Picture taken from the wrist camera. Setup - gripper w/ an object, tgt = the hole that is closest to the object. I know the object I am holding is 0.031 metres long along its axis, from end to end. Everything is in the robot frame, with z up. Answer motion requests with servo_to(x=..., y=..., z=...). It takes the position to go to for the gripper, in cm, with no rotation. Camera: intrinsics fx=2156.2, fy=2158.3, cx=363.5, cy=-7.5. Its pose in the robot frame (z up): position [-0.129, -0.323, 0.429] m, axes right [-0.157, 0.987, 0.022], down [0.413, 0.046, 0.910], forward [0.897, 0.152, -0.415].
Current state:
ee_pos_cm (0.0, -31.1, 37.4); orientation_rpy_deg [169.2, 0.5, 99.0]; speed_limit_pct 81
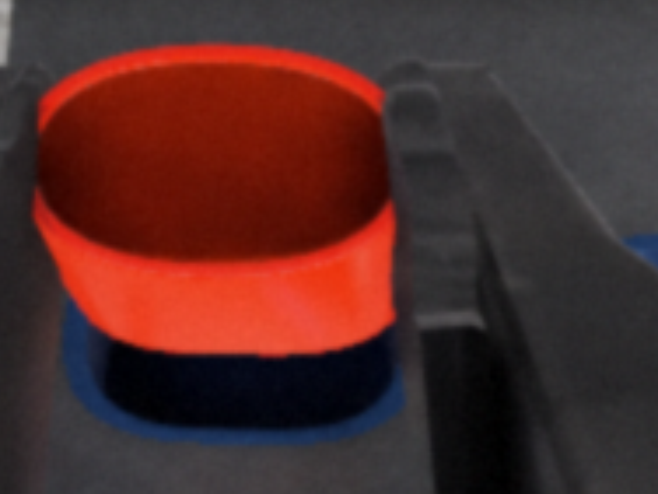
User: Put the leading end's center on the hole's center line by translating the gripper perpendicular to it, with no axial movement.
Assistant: servo_to(x=0.0, y=-31.1, z=37.4)
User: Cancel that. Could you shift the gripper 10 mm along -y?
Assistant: servo_to(x=0.0, y=-32.1, z=37.4)
